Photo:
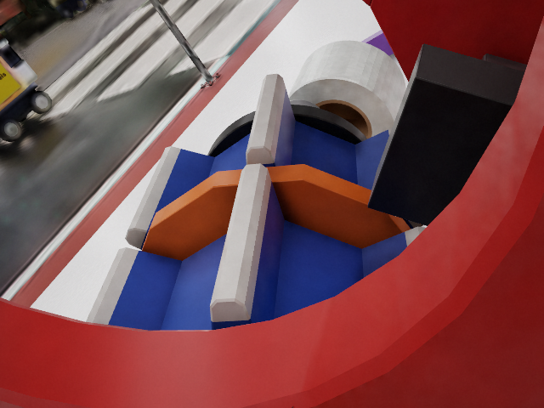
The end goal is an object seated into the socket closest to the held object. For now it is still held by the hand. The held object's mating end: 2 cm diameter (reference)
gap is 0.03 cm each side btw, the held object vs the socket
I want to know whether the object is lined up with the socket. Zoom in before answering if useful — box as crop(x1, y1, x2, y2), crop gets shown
crop(180, 90, 470, 380)
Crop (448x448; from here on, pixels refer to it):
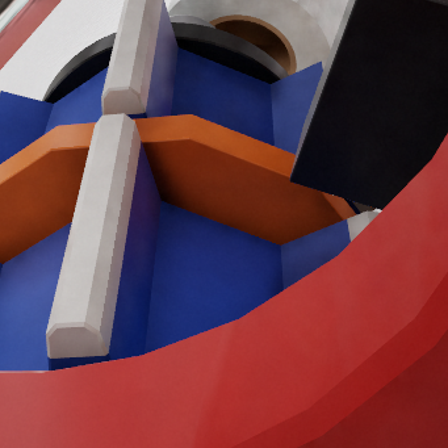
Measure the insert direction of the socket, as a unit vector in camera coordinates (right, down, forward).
[0.27, -0.65, 0.71]
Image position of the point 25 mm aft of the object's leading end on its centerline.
(178, 109)
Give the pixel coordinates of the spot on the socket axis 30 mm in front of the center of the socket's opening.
(211, 149)
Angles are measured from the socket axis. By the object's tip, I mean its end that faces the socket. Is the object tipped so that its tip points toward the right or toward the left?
Its tip points toward the left.
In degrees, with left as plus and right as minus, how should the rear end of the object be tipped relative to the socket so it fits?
+8°
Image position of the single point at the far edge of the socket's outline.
(228, 95)
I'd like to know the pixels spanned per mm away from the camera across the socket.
3.8
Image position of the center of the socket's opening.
(242, 61)
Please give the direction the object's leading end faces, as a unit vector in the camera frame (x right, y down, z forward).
[0.08, -0.55, 0.83]
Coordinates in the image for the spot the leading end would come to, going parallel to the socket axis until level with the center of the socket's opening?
(188, 41)
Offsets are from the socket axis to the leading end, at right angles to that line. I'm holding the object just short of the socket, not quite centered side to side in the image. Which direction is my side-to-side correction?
Rightward.
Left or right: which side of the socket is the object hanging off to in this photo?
left
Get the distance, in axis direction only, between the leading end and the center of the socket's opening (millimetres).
3.9
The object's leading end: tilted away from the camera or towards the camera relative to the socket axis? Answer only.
away
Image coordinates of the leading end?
(183, 51)
